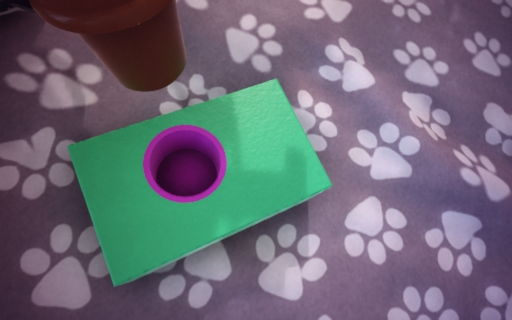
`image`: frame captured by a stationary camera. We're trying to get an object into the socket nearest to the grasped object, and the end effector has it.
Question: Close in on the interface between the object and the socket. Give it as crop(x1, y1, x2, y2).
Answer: crop(40, 20, 340, 320)
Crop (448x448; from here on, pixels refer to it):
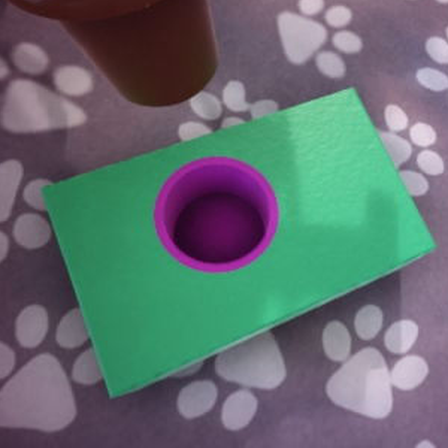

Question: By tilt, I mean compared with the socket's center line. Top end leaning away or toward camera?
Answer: away

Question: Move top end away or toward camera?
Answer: toward

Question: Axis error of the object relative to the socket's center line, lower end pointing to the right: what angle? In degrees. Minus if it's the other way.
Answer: 9.8

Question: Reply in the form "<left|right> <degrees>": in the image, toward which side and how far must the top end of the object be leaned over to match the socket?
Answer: right 9.8

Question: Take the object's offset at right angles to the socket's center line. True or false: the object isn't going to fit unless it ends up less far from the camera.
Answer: True

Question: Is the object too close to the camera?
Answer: No.

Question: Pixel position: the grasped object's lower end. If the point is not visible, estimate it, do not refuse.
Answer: (166, 67)

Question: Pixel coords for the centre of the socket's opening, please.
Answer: (217, 212)

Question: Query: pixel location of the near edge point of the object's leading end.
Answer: (172, 110)

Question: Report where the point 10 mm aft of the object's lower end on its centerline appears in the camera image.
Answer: (146, 25)

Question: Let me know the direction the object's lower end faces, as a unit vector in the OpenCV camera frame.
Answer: [0.02, 0.40, 0.92]

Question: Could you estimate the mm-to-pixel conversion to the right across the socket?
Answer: 4.3

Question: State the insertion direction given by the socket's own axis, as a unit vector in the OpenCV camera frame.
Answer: [-0.18, 0.31, 0.94]

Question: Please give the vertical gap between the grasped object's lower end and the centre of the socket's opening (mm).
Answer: 30.1

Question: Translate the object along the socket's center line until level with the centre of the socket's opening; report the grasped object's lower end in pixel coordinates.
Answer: (182, 139)

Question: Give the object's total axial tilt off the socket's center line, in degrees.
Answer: 12.7
